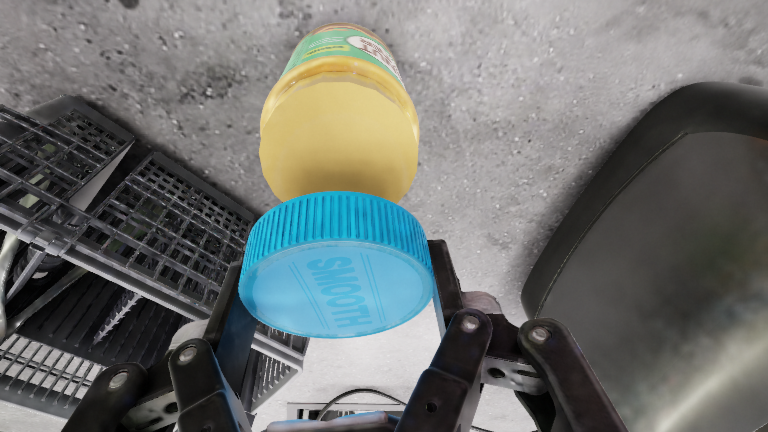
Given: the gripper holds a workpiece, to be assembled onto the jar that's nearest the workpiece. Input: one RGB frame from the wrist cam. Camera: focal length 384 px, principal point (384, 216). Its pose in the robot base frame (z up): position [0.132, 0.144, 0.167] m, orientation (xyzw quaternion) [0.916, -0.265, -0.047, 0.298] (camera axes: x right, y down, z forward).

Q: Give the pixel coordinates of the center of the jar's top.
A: (340, 161)
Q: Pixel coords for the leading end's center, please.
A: (339, 253)
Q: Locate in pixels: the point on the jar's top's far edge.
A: (338, 225)
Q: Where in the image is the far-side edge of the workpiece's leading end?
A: (337, 298)
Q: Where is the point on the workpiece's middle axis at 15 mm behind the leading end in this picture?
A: (339, 285)
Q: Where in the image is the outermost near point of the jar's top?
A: (343, 80)
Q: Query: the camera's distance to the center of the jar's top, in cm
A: 16.4 cm
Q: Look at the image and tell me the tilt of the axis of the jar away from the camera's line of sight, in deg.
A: 27
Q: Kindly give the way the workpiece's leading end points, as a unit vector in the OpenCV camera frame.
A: [-0.07, -0.75, 0.66]
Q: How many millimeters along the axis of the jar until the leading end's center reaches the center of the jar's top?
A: 26 mm
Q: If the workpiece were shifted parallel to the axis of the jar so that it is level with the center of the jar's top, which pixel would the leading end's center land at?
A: (340, 216)
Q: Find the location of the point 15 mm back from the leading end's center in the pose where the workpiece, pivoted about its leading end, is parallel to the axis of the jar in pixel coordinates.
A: (338, 279)
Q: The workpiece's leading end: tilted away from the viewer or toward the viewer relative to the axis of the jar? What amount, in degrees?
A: 13 degrees toward
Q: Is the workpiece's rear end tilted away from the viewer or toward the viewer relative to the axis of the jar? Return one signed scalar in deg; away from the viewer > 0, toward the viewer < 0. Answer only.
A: 13
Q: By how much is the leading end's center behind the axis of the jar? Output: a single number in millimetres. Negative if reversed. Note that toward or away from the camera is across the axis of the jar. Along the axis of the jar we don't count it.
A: 28
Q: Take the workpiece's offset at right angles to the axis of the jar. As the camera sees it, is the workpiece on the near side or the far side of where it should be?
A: the far side
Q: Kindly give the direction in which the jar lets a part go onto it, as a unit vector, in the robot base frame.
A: [0.00, 0.00, -1.00]
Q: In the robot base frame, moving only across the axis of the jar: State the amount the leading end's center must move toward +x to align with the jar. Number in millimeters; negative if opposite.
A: 16
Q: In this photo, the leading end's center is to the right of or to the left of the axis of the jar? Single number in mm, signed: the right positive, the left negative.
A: 1
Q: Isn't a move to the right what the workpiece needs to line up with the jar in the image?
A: No
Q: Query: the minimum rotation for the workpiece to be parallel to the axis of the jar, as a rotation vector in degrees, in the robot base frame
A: [-12, 7, 0]
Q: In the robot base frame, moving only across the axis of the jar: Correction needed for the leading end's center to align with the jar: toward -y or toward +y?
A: +y
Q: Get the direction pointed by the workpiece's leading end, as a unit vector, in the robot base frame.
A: [0.12, 0.20, -0.97]
